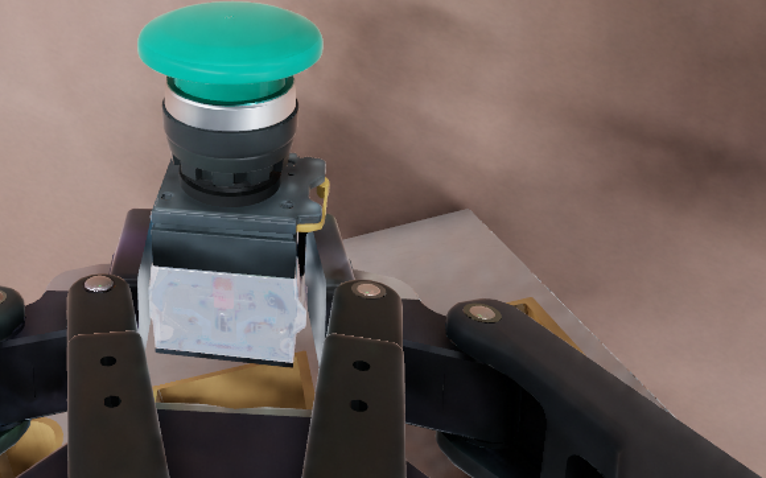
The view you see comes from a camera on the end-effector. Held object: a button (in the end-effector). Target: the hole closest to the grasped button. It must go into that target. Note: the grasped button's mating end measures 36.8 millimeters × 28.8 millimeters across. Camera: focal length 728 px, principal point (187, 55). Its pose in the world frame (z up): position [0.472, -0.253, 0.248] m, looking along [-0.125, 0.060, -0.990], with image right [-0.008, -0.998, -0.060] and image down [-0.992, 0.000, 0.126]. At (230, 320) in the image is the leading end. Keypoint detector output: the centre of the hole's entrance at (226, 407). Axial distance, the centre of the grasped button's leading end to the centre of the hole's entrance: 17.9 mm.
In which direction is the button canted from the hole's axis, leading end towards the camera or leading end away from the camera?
Away
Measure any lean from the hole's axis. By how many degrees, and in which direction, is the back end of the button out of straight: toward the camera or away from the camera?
18°, toward the camera
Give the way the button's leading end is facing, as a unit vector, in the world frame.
[-0.97, 0.00, -0.26]
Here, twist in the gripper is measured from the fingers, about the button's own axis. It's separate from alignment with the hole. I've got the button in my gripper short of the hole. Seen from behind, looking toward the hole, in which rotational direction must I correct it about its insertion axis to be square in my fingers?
Counter-clockwise
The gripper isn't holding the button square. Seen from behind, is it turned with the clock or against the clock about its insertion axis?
It's turned with the clock.
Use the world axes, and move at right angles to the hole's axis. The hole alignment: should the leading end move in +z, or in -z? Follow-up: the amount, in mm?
+z, 7 mm
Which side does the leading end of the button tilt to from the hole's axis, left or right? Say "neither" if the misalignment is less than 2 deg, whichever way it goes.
Left
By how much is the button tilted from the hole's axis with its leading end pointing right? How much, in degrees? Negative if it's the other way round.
-12
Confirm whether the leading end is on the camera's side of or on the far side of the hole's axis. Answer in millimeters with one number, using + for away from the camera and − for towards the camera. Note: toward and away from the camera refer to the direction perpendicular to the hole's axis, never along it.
6
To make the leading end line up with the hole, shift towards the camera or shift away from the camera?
Towards
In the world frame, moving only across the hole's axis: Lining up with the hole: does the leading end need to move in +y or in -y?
+y
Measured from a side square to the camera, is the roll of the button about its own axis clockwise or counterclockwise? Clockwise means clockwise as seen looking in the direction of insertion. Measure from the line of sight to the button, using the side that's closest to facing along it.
Clockwise
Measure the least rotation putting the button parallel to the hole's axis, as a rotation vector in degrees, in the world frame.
[-4, 14, 15]
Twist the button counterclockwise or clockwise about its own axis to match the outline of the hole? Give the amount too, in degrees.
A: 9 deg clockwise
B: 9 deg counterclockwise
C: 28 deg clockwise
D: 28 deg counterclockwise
B
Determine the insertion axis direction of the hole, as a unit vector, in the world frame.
[-0.96, -0.27, 0.00]
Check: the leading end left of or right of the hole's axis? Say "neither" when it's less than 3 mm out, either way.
Right
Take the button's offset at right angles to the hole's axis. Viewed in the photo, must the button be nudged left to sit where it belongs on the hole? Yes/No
Yes
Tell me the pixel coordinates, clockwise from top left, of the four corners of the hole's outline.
(157, 389), (297, 356), (310, 429), (144, 467)
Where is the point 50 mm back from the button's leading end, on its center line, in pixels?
(229, 144)
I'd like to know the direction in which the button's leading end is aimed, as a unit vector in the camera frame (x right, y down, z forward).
[0.02, 0.93, 0.38]
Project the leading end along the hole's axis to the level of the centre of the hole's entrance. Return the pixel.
(249, 385)
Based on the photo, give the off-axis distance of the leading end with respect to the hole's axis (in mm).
9 mm
